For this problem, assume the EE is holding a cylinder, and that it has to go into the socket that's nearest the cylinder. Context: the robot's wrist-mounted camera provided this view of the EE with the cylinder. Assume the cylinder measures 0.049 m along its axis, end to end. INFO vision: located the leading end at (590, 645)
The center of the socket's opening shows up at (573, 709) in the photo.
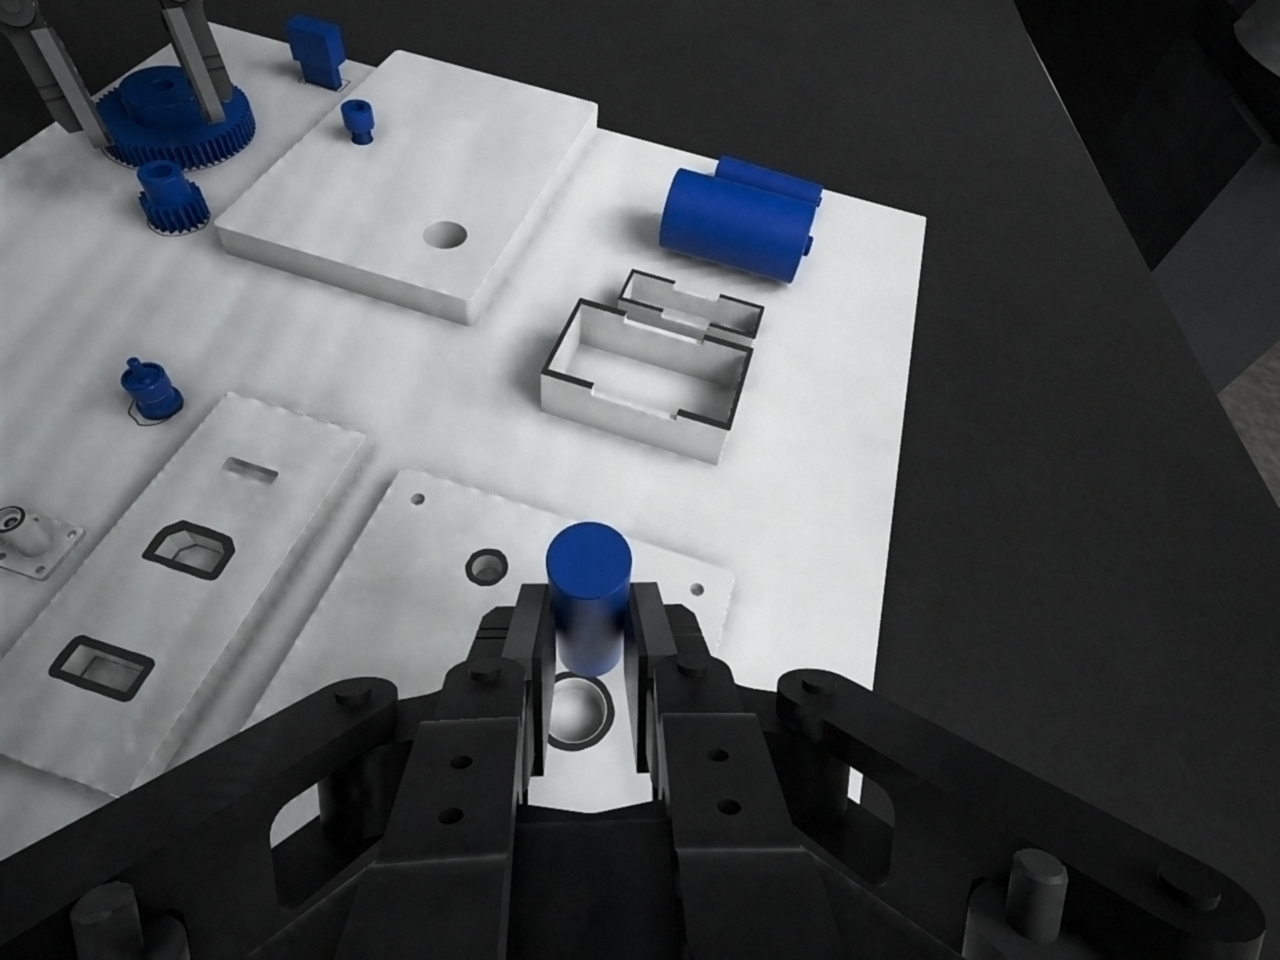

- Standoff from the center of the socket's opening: 27.0 mm
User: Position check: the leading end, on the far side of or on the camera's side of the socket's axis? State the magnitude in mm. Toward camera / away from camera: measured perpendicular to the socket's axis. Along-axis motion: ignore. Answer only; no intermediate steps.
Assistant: Far side, 7.6 mm
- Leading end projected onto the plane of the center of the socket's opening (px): (585, 682)
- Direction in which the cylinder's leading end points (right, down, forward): [-0.05, 0.52, 0.85]
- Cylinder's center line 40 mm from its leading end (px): (589, 578)
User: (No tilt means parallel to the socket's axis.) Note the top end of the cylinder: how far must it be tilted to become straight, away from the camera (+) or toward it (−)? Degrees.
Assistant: 3°
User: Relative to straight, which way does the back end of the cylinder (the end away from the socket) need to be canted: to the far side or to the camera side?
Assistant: Far side
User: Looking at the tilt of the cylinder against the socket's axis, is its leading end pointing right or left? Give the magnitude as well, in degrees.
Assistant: Right, 3°
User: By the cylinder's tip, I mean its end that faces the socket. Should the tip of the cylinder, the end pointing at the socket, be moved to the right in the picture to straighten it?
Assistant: No
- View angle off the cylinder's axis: 19°
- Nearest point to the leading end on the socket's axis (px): (577, 674)
